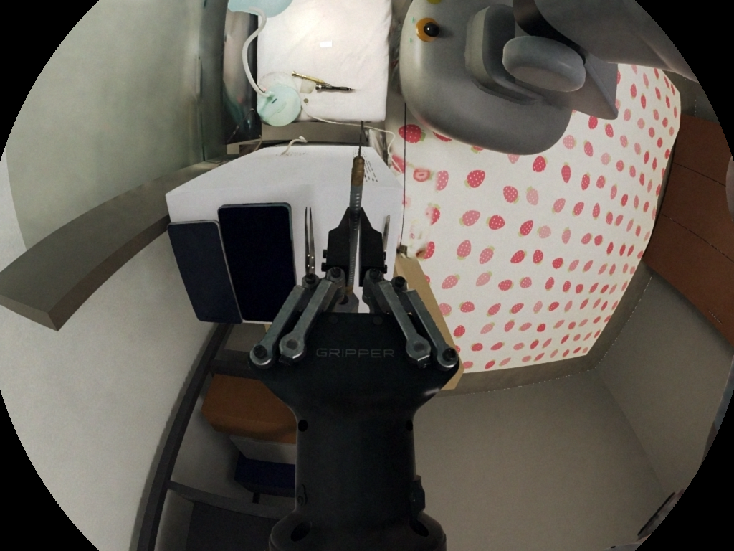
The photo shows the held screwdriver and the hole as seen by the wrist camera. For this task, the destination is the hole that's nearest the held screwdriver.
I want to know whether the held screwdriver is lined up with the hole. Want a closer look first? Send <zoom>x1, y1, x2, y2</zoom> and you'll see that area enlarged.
<zoom>300, 240, 400, 340</zoom>
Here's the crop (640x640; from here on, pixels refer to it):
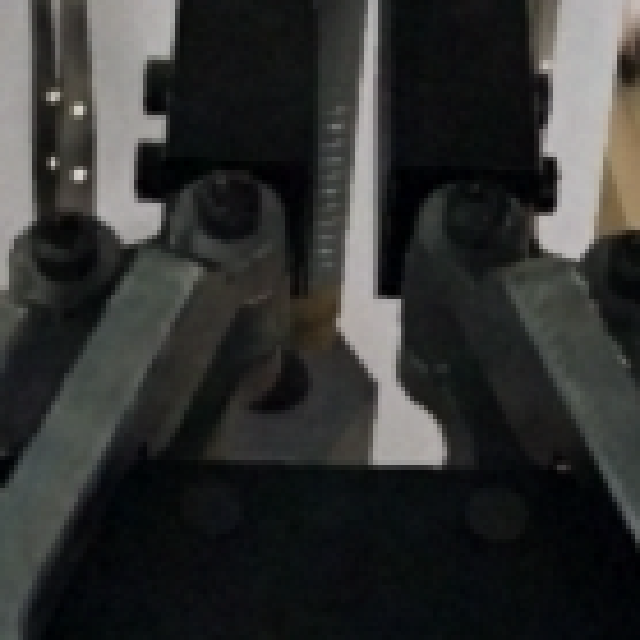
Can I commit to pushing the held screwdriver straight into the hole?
No. Tilt the held screwdriver's rear end 3 degrees to the far side, pivoting on its leading end. Shift the held screwdriver 6 mm left and 4 mm to the far side. Then push it straight in.
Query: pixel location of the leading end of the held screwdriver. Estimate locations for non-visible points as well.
(311, 340)
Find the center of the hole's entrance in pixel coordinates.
(269, 379)
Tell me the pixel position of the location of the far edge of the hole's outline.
(270, 346)
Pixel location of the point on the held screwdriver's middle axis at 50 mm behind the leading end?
(326, 113)
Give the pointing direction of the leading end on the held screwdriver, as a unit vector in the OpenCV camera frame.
[-0.09, 0.63, 0.77]
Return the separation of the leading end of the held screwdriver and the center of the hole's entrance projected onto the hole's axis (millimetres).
16 mm
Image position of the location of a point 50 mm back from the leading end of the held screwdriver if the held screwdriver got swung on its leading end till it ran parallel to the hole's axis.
(324, 100)
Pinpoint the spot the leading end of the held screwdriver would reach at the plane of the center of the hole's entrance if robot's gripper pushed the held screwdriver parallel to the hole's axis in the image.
(308, 403)
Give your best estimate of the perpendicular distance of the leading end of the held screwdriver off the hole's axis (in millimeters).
8 mm
